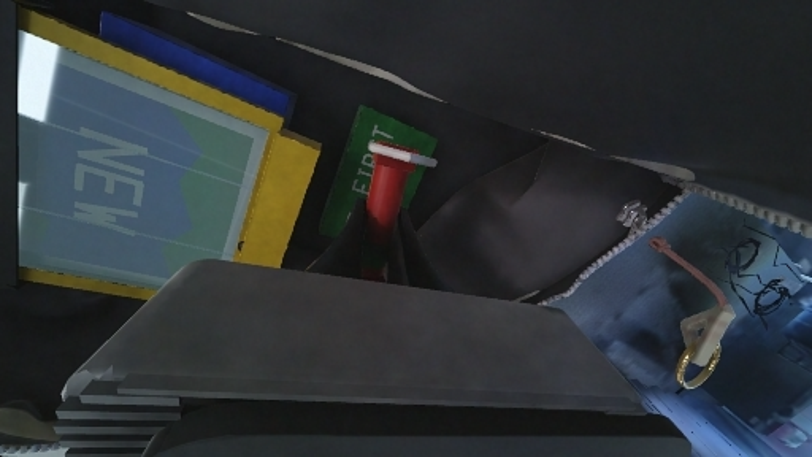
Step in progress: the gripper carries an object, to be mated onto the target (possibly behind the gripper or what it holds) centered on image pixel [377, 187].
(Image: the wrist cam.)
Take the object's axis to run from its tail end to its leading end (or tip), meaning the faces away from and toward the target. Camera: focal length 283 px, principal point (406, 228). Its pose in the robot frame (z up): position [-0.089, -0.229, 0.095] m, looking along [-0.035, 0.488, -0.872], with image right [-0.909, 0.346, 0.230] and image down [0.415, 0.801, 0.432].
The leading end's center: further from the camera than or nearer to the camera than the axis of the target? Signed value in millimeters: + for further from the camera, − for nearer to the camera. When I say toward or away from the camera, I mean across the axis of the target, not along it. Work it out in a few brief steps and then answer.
Leading end at (377, 216), target at (377, 187)
Gap along the axis ≈ 36.6 mm
Pushed straight on, it lands at (370, 197)
Its miss has a component of 6.0 px further from the camera
Scale that way ≈ 1.28 px/mm
Offset = 6.0 / 1.28 = 4.7 mm
Answer: 4.7
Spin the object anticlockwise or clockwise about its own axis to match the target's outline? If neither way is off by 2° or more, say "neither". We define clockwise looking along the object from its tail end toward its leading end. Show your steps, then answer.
Across its leading end, its midline runs from (360, 212) to (394, 219)
Matched to the target, that would run from (361, 210) to (393, 221)
So it's rolled about 8° anticlockwise
Answer: clockwise
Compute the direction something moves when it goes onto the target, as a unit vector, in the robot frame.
[0.00, 0.00, -1.00]
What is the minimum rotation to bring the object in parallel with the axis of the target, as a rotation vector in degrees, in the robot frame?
[-9, 0, 0]
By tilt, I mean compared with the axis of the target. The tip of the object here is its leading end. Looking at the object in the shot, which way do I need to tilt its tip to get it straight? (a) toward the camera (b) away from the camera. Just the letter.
a
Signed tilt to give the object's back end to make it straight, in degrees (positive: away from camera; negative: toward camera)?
+9°
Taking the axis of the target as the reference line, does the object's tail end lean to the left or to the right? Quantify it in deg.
0°
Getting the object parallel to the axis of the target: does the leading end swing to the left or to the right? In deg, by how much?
0°
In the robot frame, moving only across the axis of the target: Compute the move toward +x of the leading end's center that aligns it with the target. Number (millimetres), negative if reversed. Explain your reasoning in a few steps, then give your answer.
Move to the right ≈ 7.2 mm, along [-1.00, 0.04, 0.00]
Move further from the camera ≈ -4.7 mm, along [0.04, 1.00, 0.00]
x: 7.2 × -1.0 + -4.7 × 0.04 = -7.4 mm
Answer: -7.4
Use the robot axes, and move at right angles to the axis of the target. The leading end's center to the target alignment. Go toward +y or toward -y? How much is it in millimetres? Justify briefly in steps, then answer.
Move to the right ≈ 7.2 mm, along [-1.00, 0.04, 0.00]
Move further from the camera ≈ -4.7 mm, along [0.04, 1.00, 0.00]
y: 7.2 × 0.04 + -4.7 × 1.0 = -4.4 mm
Answer: -y, 4.4 mm
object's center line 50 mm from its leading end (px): (387, 244)
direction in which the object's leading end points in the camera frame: [-0.18, -0.30, 0.94]
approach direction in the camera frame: [-0.23, -0.43, 0.87]
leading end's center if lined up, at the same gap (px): (385, 205)
